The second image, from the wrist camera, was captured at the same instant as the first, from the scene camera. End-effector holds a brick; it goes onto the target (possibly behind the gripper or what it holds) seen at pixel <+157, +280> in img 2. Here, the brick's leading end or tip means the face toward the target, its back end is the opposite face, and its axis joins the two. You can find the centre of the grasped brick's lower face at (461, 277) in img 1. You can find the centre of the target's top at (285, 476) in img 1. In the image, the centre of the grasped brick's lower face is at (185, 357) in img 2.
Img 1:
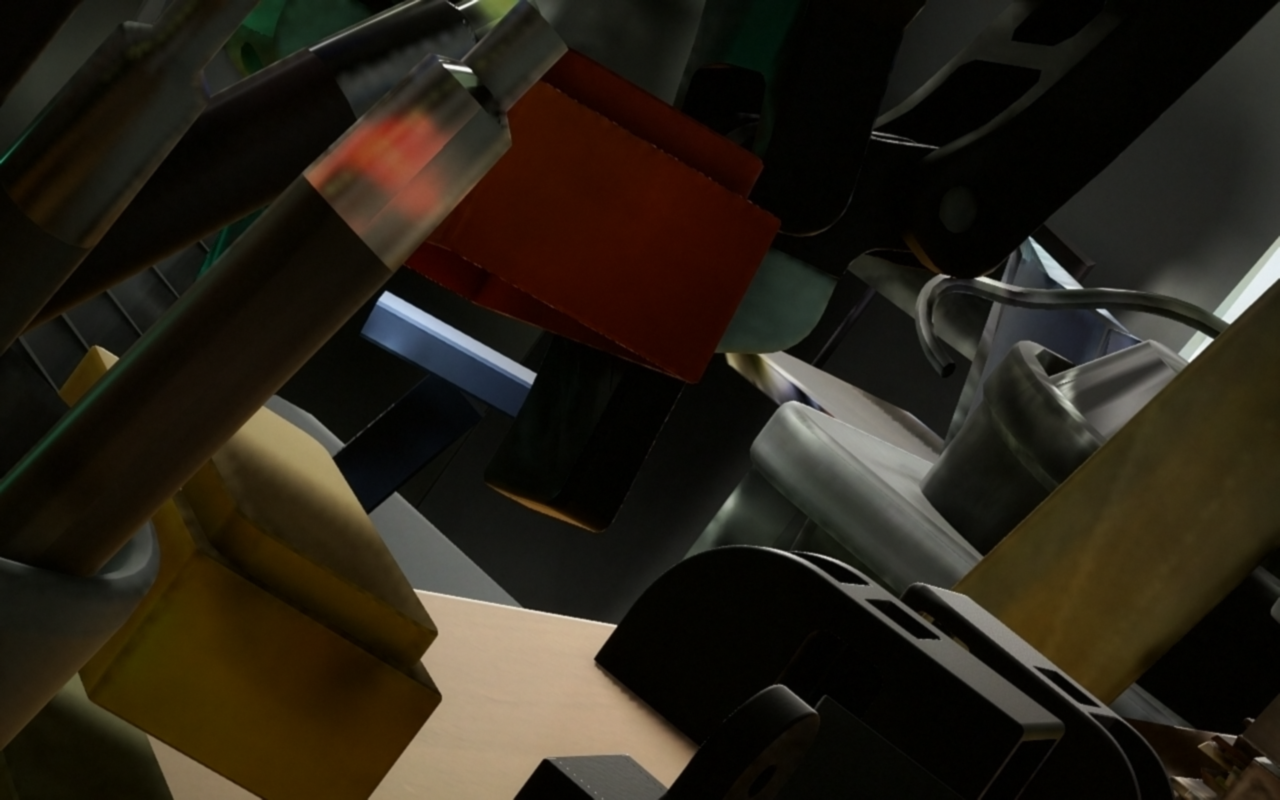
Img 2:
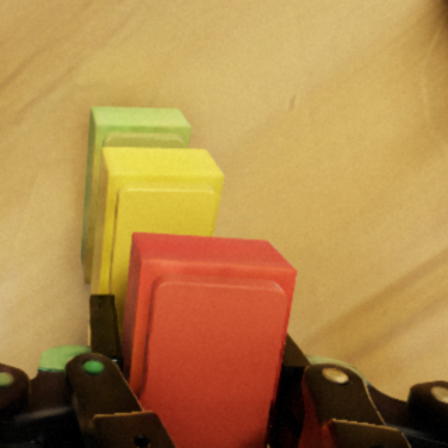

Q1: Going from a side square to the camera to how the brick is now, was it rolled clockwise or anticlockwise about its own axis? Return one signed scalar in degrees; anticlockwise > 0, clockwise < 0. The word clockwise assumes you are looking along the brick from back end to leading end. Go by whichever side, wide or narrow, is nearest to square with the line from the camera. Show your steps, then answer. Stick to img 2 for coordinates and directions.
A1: Across its leading end, its midline runs from (120, 352) to (249, 361)
Square to the camera, that would run from (123, 375) to (248, 338)
So it's rolled about 23° clockwise
Final answer: -23
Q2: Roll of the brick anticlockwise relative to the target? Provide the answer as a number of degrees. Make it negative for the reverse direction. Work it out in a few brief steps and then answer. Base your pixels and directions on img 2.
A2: Across its leading end, its midline runs from (120, 352) to (249, 361)
Matched to the target, that would run from (120, 353) to (250, 360)
So it's rolled about 1° clockwise
Final answer: -1
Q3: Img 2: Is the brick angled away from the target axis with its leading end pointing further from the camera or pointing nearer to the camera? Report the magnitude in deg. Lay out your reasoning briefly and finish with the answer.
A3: Leading end at (185, 357)
20 mm back along its center line: (201, 404)
If it were straight, that would be at (205, 420)
The difference has a component of 14.8 px nearer to the camera
At about 3.3 px/mm, that's 14.8 / 3.3 = 4.5 mm
Its back end leans asin(4.5 / 20) = 13° that way, so its leading end points further from the camera
Final answer: 13° further
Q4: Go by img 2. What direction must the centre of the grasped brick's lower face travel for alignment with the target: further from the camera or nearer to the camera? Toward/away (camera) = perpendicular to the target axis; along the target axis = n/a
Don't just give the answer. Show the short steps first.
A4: Img 2: leading end at (185, 357), target at (157, 280)
Img 1: leading end at (461, 277), target at (285, 476)
Let g be the gap along the axis, d the offset away from img 2's camera, and s the offset to the right in img 2
s ≈ 0.8 mm
In img 2 it looks 19.8 mm out along the axis: 0.6 g + 0.8 d = 19.8
In img 1 it looks 28.3 mm out along the axis: 0.98 g - 0.13 d + 0.12 s = 28.3
Solving: g = 29.2 mm, d = 2.9 mm
Final answer: nearer
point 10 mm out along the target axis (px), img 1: (339, 402)
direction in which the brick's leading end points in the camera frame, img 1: [-0.46, 0.89, -0.05]
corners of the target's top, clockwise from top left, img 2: (119, 188), (220, 190), (189, 359), (102, 358)
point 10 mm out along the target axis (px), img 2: (163, 301)
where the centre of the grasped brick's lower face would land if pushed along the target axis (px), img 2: (162, 288)
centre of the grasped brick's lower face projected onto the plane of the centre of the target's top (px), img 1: (304, 493)
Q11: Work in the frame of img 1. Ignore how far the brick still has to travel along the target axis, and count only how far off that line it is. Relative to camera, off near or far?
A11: Near
